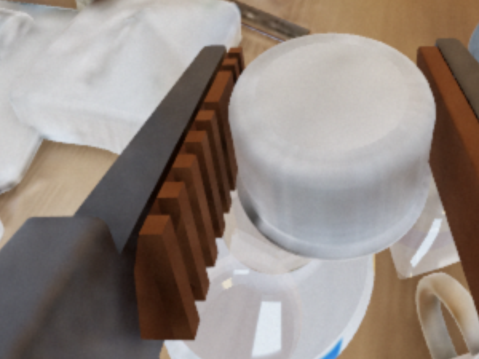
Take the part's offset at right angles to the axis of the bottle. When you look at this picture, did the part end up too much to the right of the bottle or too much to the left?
right

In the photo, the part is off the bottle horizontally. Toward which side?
The right side

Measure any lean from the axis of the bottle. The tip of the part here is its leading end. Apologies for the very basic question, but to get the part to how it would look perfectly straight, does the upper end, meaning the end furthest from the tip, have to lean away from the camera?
No

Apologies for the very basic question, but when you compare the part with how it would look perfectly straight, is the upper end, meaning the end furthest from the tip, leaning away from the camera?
Yes

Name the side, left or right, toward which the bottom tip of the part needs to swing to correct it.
left

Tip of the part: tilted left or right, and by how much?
Right by 14.9°
